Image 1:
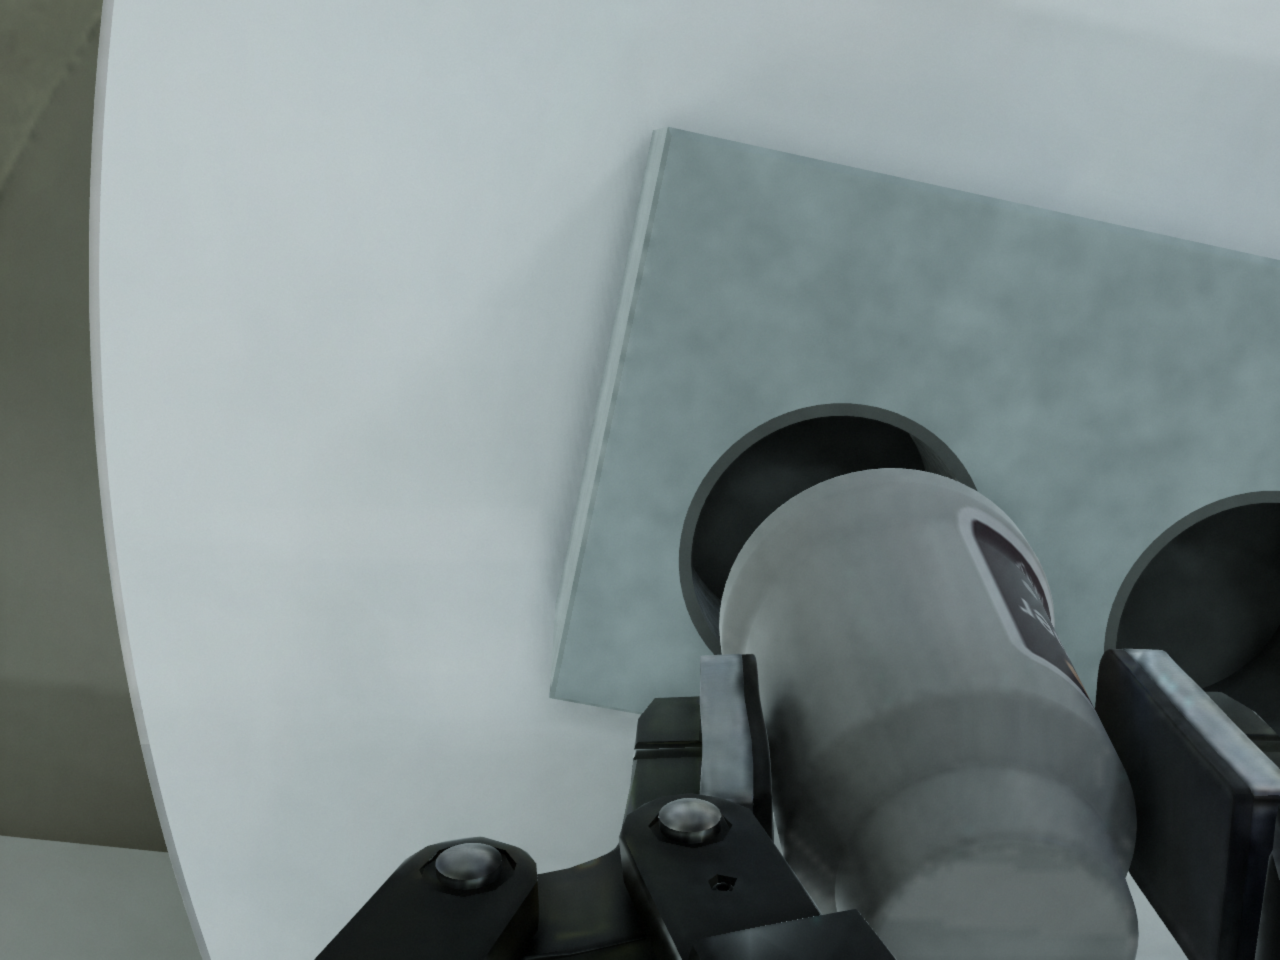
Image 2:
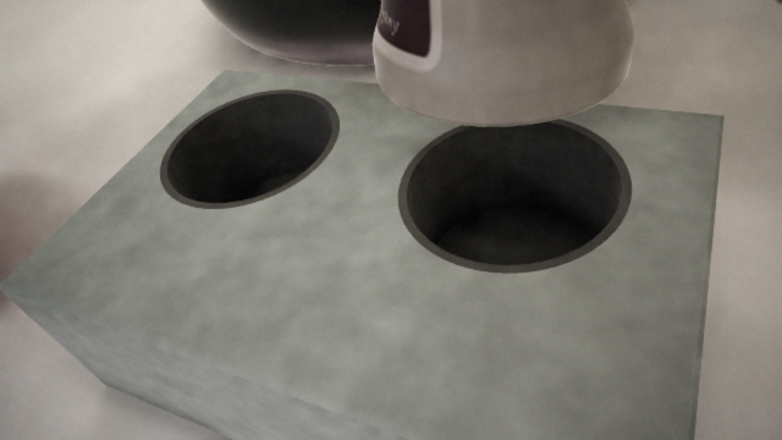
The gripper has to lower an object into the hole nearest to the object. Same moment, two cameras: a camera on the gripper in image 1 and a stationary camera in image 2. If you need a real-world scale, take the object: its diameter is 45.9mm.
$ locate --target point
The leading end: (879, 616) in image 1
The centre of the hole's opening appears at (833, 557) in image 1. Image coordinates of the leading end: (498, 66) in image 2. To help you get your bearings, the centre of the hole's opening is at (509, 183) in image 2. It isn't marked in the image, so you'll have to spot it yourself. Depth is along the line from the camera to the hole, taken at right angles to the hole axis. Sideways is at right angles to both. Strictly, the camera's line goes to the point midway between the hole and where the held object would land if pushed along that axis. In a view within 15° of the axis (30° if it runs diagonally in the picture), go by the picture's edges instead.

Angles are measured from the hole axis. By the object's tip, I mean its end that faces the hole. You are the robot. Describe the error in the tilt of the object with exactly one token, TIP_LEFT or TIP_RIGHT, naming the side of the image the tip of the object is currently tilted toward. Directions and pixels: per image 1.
TIP_RIGHT

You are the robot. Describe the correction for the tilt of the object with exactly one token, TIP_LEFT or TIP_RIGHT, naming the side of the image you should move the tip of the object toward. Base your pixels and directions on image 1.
TIP_LEFT

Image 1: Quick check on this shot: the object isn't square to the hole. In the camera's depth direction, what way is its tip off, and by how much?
Toward the camera, 4.4°

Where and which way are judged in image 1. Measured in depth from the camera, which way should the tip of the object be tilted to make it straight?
Away from the camera
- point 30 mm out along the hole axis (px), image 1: (870, 618)
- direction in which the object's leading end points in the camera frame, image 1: [0.02, -0.36, 0.93]
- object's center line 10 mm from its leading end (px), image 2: (499, 13)
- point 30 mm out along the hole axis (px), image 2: (504, 65)
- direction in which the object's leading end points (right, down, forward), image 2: [0.10, 0.77, 0.63]
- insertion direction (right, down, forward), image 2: [0.18, 0.69, 0.71]
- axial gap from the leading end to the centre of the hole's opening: 0.0300 m
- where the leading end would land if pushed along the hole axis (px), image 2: (504, 184)
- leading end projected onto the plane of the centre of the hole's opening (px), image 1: (841, 555)

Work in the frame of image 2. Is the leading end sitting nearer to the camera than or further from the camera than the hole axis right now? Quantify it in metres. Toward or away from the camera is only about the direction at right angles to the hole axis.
0.0002 m nearer
